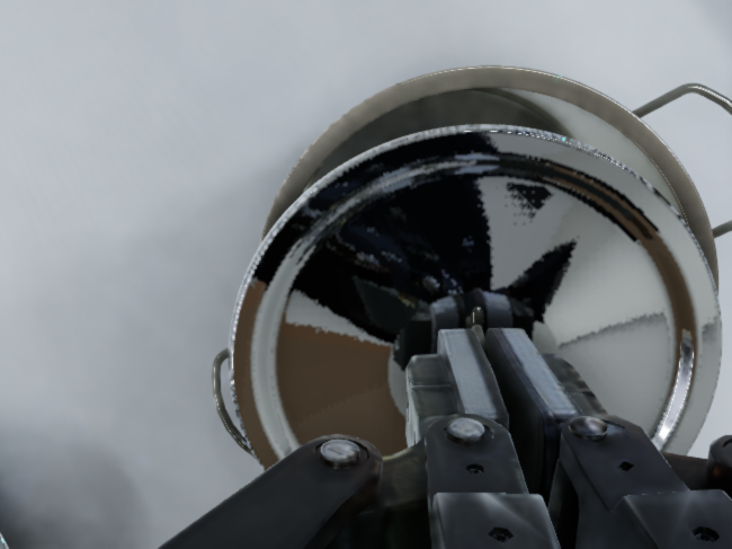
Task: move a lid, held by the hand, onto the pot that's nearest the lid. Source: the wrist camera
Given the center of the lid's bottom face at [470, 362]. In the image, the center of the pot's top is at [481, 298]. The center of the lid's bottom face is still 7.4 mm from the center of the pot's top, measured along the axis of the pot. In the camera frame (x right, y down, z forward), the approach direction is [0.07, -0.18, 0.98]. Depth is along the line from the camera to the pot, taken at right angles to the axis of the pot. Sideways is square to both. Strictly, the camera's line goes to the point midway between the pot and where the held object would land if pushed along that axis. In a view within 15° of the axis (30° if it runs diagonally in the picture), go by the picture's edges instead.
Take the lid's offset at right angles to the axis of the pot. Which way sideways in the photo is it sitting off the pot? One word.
left

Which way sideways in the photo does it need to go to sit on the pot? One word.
right

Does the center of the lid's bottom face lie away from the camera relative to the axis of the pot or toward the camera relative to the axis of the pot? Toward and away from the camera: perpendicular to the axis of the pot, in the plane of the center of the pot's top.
Away

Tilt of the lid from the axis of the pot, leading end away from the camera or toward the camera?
Toward

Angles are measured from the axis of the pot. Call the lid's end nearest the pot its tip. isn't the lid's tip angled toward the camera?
yes

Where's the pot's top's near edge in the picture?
[388, 85]

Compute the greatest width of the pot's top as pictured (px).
469 px

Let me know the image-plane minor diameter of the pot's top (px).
441 px

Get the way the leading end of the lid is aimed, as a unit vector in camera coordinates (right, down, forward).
[0.03, -0.30, 0.95]

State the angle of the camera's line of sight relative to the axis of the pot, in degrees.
17.2°

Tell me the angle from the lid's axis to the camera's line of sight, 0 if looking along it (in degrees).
28.1°

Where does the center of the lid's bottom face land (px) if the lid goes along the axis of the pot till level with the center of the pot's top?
[466, 350]
